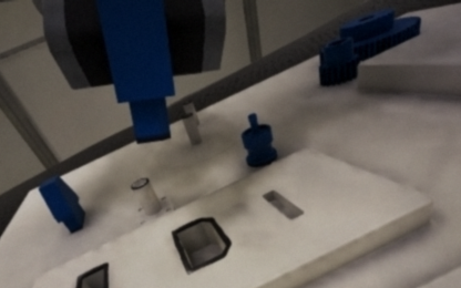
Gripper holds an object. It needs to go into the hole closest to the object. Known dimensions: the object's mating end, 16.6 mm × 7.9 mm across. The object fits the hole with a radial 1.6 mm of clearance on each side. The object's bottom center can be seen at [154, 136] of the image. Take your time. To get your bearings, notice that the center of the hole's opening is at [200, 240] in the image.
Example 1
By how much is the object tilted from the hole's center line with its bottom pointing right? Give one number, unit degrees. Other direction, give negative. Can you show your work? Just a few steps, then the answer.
Bottom at [154, 136]
20 mm back along its center line: [139, 44]
If it were straight, that would be at [115, 50]
The difference has a component of 24.2 px right
At about 4.56 px/mm, that's 24.2 / 4.56 = 5.3 mm
Its top leans asin(5.3 / 20) = 15° that way, so its bottom points left
=> -15

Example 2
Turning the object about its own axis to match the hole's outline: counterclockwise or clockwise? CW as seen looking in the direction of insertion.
counterclockwise

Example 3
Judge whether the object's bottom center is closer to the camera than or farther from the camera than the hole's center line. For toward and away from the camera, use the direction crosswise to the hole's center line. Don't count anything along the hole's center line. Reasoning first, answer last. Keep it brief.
Bottom at [154, 136], hole at [200, 240]
Gap along the axis ≈ 32.8 mm
Pushed straight in, it lands at [197, 232]
Its miss has a component of 8.5 px farther from the camera
Scale that way ≈ 1.9 px/mm
Offset = 8.5 / 1.9 = 4.5 mm
=> farther

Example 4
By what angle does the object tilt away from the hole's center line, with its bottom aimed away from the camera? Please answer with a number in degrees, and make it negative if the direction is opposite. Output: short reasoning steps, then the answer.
If it were straight, the object would be seen about 76° from end-on
It's seen about 83° from end-on
Its top leans 83 - 76 = 7° farther from the camera, so its bottom points closer to the camera
=> -7
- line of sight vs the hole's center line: 52°
